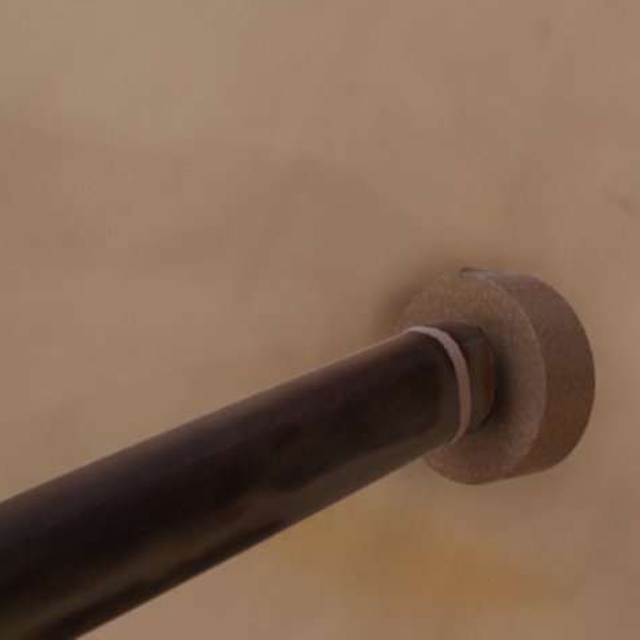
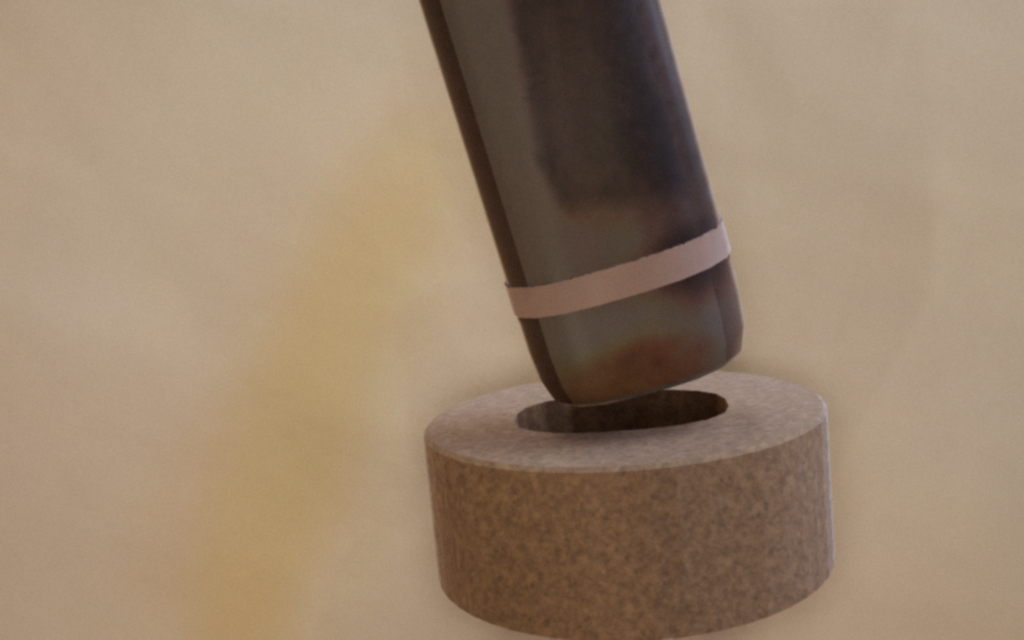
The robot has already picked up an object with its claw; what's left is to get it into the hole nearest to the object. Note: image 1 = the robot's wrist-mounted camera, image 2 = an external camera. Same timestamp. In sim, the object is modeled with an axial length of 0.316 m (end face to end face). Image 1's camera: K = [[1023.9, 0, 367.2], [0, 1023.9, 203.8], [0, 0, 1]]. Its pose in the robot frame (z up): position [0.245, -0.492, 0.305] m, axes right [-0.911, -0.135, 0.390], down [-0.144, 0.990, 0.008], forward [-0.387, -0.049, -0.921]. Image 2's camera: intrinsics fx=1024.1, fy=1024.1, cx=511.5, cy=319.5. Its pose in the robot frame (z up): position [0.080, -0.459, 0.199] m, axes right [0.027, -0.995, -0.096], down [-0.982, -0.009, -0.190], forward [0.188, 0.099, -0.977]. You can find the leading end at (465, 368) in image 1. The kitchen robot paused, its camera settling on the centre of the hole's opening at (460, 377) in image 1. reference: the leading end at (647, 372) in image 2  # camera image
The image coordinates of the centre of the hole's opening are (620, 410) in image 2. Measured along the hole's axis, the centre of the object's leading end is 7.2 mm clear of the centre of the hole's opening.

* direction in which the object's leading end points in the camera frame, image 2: [0.30, 0.93, 0.23]
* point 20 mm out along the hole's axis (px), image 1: (412, 382)
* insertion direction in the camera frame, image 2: [0.09, 0.99, 0.14]
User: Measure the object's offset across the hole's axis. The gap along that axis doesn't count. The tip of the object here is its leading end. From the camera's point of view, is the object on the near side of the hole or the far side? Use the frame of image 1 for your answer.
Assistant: The near side.
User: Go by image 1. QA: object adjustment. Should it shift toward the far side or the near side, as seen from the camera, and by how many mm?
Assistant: Far side, 8.7 mm
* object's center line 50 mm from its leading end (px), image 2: (548, 34)
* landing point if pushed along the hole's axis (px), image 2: (651, 420)
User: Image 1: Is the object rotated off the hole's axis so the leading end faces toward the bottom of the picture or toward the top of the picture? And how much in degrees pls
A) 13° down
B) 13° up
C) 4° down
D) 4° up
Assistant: B
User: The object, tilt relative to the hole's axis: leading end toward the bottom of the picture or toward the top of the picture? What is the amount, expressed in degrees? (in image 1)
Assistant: up, 13°
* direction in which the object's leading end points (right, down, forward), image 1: [0.65, -0.16, 0.74]
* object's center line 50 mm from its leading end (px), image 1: (347, 425)
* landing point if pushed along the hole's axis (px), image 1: (482, 367)
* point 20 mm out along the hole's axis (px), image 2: (610, 282)
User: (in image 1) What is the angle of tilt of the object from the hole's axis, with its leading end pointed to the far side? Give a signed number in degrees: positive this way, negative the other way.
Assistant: +4
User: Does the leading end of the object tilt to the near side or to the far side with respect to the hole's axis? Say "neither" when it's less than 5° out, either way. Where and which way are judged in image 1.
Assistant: neither
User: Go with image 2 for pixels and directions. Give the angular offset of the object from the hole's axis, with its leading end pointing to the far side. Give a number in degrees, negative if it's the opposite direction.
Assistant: +7
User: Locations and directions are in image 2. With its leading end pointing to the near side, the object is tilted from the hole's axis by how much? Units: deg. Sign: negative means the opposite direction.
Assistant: -7
